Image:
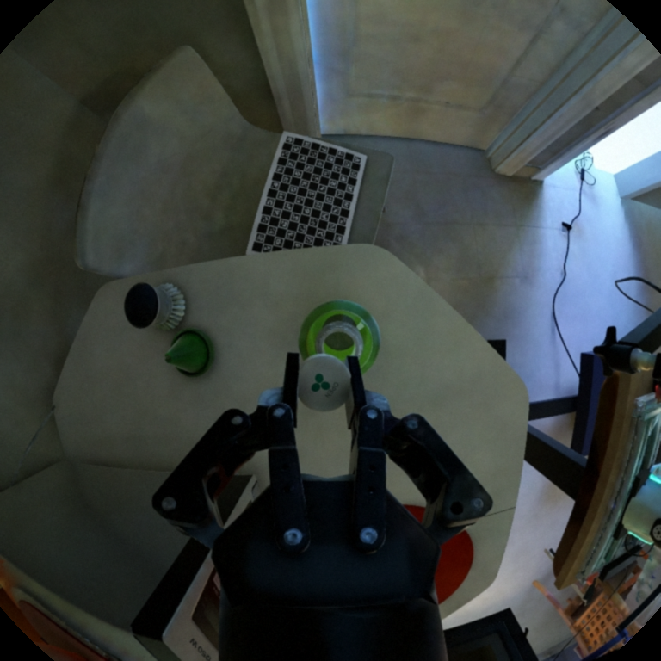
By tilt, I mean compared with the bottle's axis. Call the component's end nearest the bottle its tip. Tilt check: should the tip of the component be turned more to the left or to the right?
right

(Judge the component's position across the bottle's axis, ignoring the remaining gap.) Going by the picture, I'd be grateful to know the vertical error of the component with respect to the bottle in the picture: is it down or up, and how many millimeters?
Down, 16.5 mm

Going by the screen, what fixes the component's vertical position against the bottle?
Bring it higher

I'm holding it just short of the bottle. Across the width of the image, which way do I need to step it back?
To the right.
